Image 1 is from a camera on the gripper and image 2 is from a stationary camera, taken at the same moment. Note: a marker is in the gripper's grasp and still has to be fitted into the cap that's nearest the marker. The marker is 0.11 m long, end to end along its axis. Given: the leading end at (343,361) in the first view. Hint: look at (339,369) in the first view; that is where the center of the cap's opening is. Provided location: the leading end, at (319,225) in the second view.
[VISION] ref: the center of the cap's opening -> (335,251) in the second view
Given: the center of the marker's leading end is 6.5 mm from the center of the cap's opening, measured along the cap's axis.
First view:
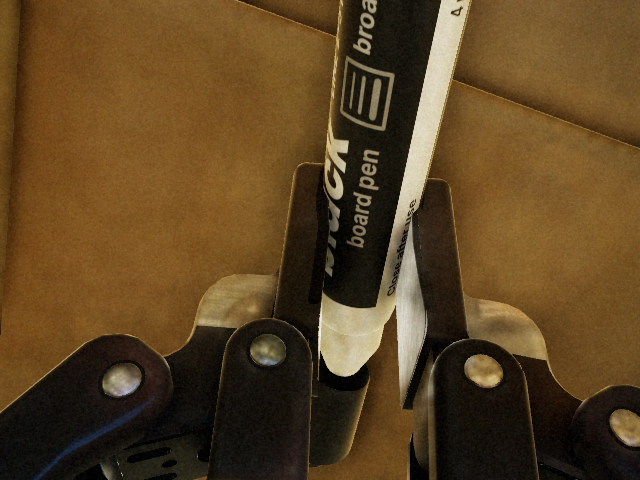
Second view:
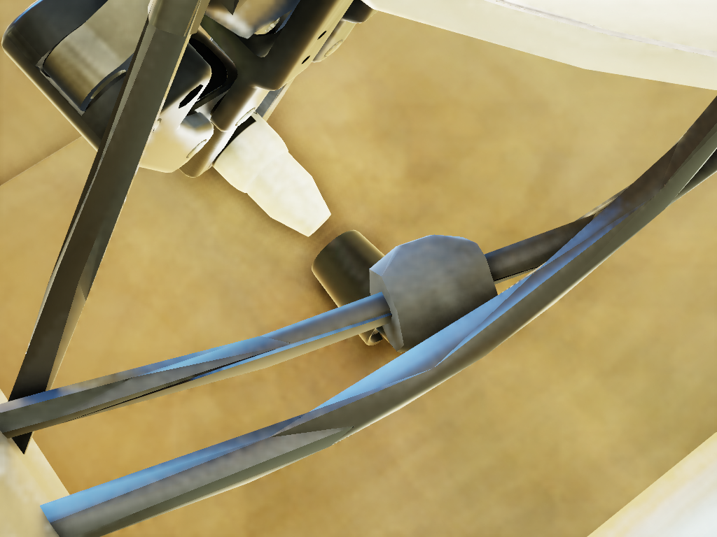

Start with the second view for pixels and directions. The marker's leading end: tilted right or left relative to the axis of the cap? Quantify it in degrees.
right, 2°
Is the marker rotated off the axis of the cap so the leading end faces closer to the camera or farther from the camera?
farther
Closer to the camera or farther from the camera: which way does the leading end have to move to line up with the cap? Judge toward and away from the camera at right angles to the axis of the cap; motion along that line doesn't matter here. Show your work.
The second view: leading end at (319,225), cap at (335,251)
The first view: leading end at (343,361), cap at (339,369)
Let g be the gap along the axis, d the offset away from the second view's camera, and s the offset to the right in the second view
s ≈ 1.5 mm
In the second view it looks 7.5 mm out along the axis: 0.95 g - 0.32 d = 7.5
In the first view it looks 1.9 mm out along the axis: 0.76 g + 0.63 d - 0.17 s = 1.9
Solving: g = 6.4 mm, d = -4.3 mm
Final answer: farther
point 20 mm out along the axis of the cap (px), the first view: (362,304)
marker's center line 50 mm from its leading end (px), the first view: (372,191)
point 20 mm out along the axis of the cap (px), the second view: (285,196)
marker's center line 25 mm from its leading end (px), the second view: (249,153)
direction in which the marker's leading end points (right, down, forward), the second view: [0.70, 0.71, -0.04]
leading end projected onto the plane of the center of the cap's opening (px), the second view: (336,243)
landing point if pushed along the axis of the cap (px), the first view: (335,382)
